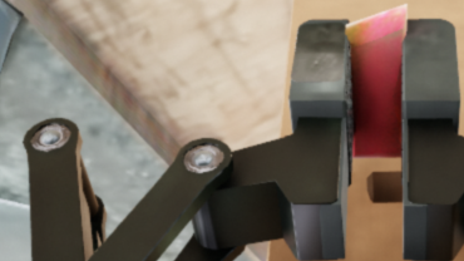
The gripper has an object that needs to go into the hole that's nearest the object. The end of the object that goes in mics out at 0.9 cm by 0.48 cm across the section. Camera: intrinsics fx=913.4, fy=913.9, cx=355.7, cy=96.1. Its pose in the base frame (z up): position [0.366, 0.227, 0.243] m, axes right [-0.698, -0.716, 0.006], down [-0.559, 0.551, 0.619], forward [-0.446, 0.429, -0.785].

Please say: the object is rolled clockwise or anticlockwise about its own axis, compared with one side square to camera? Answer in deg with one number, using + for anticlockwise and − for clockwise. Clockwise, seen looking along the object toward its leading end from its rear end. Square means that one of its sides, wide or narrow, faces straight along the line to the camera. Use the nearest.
-2
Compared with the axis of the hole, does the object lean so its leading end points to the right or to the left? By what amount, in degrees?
0°
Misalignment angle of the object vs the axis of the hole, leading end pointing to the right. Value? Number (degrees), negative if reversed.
0
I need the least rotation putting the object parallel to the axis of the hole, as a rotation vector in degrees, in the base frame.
[-2, -2, 0]
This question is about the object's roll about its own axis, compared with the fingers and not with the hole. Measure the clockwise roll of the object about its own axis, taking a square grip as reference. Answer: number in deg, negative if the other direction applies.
0
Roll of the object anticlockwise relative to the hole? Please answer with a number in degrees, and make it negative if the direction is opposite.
-2
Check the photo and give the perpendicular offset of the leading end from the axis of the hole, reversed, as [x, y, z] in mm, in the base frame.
[-2.7, -3.0, -4.4]
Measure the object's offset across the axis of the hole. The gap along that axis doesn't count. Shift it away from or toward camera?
Away
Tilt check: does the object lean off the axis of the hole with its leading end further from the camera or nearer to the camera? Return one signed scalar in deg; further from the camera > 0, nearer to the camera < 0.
-2
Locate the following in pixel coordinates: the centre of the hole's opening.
(401, 186)
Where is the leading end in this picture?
(378, 154)
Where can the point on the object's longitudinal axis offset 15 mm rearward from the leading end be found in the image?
(376, 78)
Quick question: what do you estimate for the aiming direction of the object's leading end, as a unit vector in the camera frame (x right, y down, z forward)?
[0.03, 0.81, 0.59]
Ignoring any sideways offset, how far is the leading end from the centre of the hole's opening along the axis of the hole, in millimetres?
11.7 mm
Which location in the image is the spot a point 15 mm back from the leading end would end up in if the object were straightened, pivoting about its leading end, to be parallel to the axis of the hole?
(376, 80)
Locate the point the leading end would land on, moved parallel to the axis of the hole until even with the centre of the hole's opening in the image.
(378, 205)
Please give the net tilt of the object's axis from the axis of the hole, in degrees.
2
